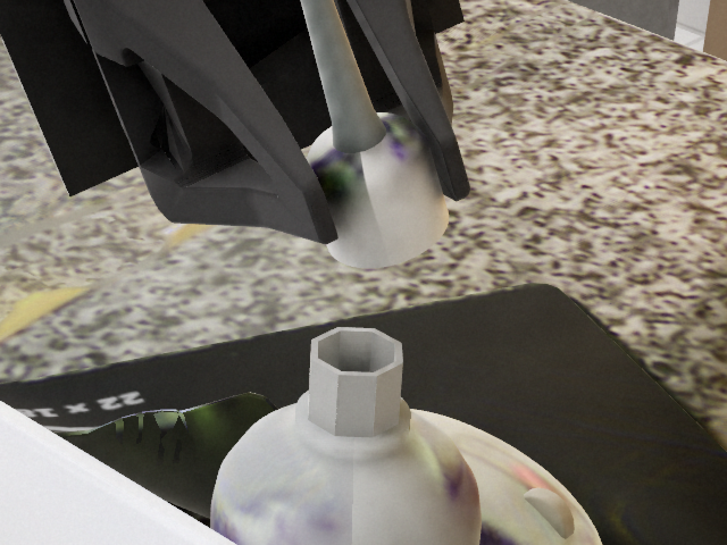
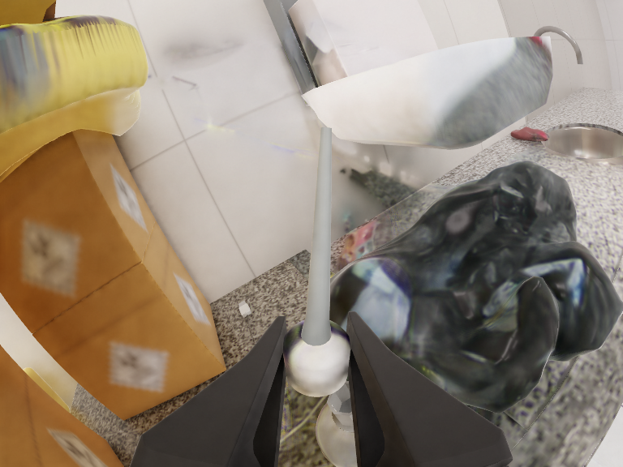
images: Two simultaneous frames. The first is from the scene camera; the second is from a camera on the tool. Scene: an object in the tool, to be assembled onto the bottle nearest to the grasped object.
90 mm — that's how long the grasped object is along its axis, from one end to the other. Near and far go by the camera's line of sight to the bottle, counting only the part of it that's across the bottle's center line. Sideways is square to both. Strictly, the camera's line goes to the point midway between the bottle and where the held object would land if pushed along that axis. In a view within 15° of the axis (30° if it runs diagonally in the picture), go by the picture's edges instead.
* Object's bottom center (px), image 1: [387, 229]
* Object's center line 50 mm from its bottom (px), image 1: [321, 17]
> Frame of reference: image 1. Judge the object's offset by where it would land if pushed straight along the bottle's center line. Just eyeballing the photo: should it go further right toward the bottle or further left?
It should go further left.
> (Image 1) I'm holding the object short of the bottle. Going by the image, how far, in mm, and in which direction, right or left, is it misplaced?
4.6 mm, right
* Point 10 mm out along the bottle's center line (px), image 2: [341, 388]
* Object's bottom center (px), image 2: [317, 371]
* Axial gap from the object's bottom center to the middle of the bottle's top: 27.5 mm
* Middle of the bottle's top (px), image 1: [356, 350]
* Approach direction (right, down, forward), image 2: [0.35, 0.83, 0.44]
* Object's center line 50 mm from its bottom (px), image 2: [315, 273]
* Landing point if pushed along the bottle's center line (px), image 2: [336, 400]
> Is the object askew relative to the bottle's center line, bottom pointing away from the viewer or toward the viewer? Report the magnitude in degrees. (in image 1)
Away, 8°
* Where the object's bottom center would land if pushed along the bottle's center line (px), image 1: [379, 346]
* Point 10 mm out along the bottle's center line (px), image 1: [359, 308]
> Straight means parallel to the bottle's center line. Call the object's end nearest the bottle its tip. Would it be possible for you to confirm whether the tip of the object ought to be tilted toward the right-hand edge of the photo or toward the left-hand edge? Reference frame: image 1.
It ought to be tilted toward the left-hand edge.
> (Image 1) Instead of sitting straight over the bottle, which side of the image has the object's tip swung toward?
Right
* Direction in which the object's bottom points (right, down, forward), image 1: [0.25, 0.78, 0.58]
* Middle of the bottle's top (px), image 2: [347, 397]
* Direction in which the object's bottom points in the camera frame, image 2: [0.02, 0.88, 0.47]
